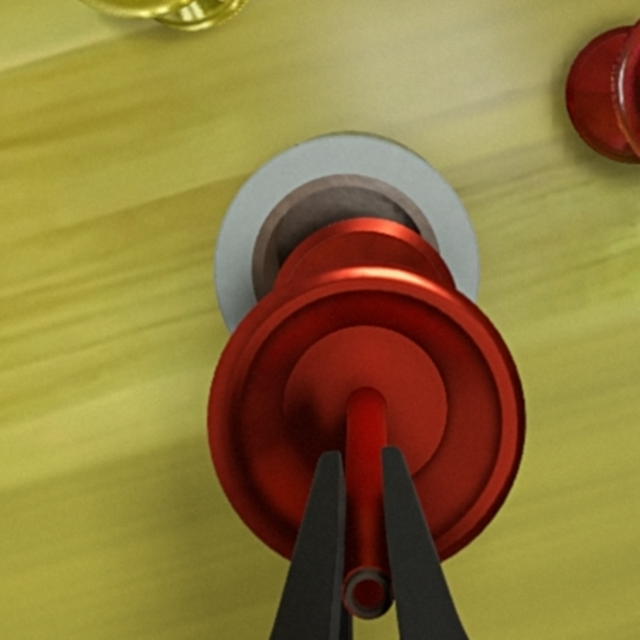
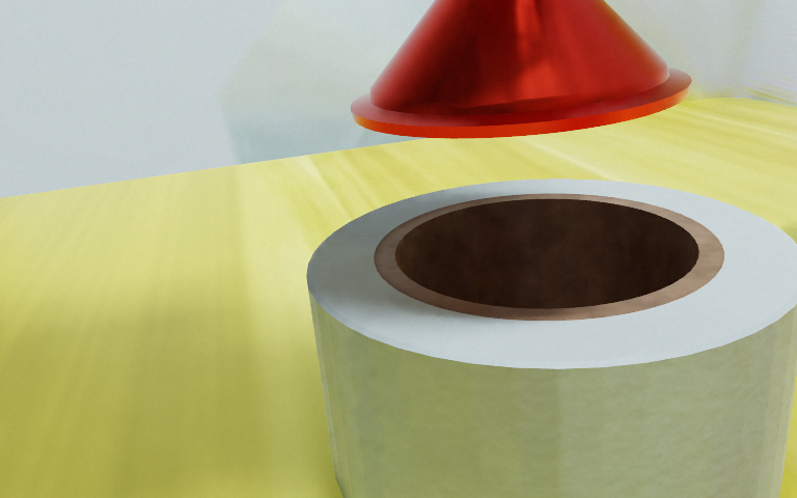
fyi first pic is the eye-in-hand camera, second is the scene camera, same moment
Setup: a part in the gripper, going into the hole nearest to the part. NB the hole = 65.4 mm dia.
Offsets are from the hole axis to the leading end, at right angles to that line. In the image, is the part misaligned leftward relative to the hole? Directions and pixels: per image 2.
Yes
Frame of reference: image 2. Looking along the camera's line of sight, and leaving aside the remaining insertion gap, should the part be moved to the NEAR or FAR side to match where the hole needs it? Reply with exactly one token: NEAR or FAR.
FAR
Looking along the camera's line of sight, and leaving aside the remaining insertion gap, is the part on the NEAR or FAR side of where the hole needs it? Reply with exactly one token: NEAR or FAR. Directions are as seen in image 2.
NEAR
